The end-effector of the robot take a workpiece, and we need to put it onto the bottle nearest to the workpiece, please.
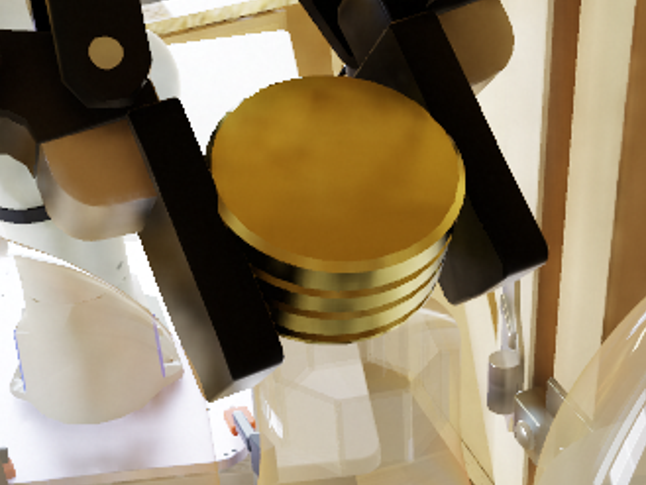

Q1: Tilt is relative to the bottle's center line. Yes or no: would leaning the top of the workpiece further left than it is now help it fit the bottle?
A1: yes
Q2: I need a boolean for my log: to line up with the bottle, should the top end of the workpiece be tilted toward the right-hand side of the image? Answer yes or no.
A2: no
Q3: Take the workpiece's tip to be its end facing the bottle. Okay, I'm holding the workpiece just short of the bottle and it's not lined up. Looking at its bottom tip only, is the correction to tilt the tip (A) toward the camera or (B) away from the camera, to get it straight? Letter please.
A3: A
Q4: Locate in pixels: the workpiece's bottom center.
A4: (321, 245)
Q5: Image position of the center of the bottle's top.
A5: (353, 338)
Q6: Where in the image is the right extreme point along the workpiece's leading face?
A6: (441, 247)
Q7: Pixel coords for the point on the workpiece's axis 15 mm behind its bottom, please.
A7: (332, 176)
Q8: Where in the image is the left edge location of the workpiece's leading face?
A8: (201, 242)
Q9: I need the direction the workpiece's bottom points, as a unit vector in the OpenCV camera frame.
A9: [0.00, 0.58, 0.82]
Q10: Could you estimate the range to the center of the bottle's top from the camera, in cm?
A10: 17.5 cm
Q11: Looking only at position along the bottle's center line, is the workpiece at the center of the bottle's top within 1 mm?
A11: no
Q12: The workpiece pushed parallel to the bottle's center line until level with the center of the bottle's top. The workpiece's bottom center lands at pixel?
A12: (328, 349)
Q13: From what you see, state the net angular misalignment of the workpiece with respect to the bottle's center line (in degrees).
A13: 22°
